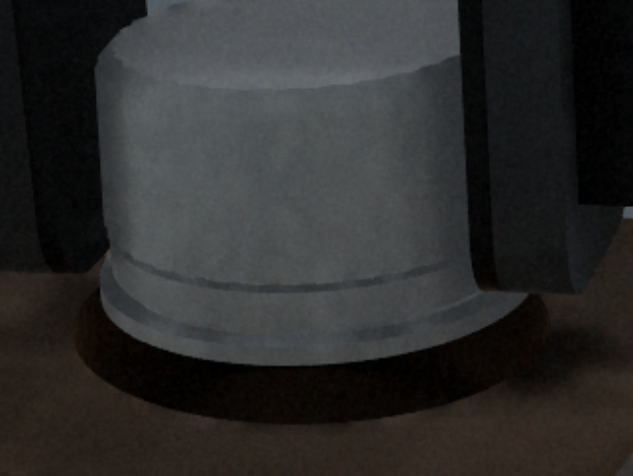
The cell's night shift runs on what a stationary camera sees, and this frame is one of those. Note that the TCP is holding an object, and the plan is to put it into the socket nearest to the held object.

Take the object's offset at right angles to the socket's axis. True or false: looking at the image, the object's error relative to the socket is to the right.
True
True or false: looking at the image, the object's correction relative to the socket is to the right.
False
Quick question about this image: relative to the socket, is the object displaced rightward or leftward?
It's displaced rightward.
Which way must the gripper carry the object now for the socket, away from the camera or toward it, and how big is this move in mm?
Toward the camera, 1 mm.
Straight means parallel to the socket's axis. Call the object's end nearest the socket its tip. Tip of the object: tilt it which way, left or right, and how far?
2° to the left
